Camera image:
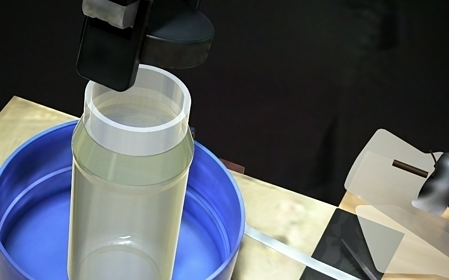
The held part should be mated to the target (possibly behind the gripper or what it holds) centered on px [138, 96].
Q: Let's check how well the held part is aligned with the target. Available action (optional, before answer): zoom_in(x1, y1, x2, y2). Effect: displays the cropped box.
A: zoom_in(30, 0, 230, 200)
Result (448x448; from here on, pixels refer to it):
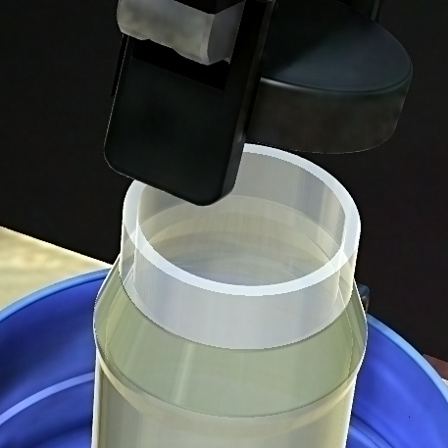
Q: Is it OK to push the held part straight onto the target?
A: Not yet. Swing the held part's top 10.1° left and 14.1° towards the camera, pivoting on its bottom. Move the held part 24.6 mm towards the camera. Then guide it straight on.
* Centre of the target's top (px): [242, 216]
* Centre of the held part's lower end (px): [259, 85]
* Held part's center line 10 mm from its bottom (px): [274, 33]
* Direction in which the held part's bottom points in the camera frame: [-0.30, 0.85, 0.44]
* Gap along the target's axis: 9.7 mm
